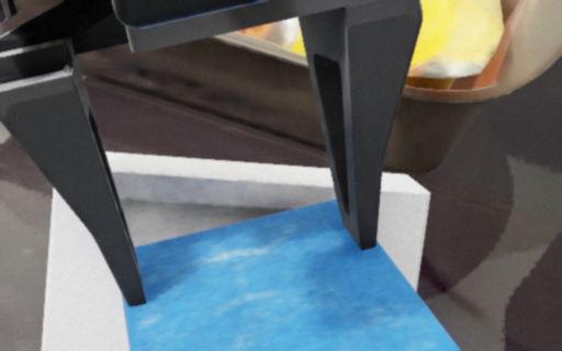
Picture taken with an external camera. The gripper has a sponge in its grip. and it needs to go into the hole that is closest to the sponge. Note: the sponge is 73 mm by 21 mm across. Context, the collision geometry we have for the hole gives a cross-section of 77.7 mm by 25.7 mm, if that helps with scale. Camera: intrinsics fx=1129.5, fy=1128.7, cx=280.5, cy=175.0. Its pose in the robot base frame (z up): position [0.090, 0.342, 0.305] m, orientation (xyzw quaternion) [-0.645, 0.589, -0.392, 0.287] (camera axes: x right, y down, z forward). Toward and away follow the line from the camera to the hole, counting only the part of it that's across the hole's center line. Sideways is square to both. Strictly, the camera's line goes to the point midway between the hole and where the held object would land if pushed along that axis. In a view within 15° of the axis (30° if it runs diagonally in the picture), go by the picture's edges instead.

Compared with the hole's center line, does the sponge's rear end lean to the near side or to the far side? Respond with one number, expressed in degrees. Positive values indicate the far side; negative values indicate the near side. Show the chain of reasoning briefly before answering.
Leading end at (237, 252)
50 mm back along its center line: (266, 320)
If it were straight, that would be at (263, 305)
The difference has a component of 14.4 px to the far side
At about 3.48 px/mm, that's 14.4 / 3.48 = 4.1 mm
Its rear end leans asin(4.1 / 50) = 5° that way, so its leading end points to the near side
Answer: 5

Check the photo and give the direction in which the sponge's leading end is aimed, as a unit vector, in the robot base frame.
[0.95, 0.14, -0.28]

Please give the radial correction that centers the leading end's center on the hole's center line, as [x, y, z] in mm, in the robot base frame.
[-0.4, -1.7, -1.5]

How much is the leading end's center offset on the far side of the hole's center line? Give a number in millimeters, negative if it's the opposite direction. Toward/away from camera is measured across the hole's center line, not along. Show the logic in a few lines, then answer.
Leading end at (237, 252), hole at (235, 243)
Gap along the axis ≈ 15.7 mm
Pushed straight in, it lands at (230, 238)
Its miss has a component of 6.7 px to the near side
Scale that way ≈ 2.94 px/mm
Offset = 6.7 / 2.94 = 2.3 mm
Answer: -2.3

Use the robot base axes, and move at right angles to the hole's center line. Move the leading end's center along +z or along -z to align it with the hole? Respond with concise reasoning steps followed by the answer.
Move right ≈ 0.6 mm, along [0.29, -0.83, 0.48]
Move to the far side ≈ 2.3 mm, along [-0.24, -0.55, -0.80]
z: 0.6 × 0.48 + 2.3 × -0.8 = -1.6 mm
Answer: -z

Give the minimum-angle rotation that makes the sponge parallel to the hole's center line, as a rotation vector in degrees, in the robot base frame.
[-1, 5, -1]

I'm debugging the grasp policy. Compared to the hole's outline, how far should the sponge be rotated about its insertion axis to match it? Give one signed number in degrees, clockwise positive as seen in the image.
18°

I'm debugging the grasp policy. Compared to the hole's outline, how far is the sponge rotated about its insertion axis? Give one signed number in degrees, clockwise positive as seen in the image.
-18°

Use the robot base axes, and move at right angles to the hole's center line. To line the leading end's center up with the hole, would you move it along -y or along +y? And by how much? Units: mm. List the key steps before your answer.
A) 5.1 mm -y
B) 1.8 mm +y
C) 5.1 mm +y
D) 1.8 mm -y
Move right ≈ 0.6 mm, along [0.29, -0.83, 0.48]
Move to the far side ≈ 2.3 mm, along [-0.24, -0.55, -0.80]
y: 0.6 × -0.83 + 2.3 × -0.55 = -1.8 mm
Answer: D

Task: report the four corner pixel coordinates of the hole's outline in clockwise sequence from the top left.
(117, 197), (356, 213), (346, 287), (111, 275)

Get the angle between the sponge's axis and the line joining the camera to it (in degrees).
23

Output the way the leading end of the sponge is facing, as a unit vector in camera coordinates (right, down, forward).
[-0.19, -0.30, 0.93]

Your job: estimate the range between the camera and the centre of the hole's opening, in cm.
36.7 cm

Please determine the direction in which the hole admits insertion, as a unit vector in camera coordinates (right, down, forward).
[-0.18, -0.22, 0.96]

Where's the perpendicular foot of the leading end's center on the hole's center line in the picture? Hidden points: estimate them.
(242, 257)
